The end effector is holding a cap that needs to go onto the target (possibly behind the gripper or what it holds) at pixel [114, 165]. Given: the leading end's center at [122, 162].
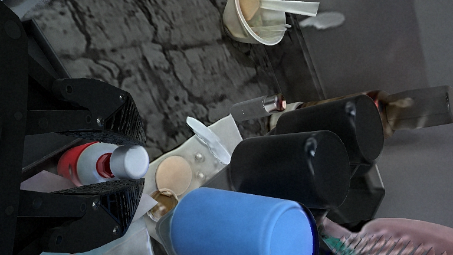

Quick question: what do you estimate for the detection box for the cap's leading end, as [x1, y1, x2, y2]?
[108, 145, 134, 179]

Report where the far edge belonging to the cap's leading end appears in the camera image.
[134, 161]

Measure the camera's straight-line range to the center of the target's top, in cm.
21.8 cm

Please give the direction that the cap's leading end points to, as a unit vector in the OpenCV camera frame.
[-0.90, 0.07, 0.43]

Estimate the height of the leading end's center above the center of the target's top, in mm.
16

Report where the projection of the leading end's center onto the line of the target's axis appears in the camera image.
[122, 164]

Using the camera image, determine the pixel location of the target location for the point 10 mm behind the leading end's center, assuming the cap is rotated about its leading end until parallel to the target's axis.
[127, 162]

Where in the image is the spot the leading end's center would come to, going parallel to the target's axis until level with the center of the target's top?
[114, 162]

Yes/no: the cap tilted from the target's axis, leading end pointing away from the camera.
no

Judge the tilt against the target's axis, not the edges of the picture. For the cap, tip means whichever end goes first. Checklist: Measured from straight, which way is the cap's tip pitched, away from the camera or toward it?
The tip is pitched 23.8° toward the camera.

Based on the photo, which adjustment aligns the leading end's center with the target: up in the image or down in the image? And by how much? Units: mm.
2 mm down

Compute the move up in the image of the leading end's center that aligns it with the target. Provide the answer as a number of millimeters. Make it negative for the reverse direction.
-2
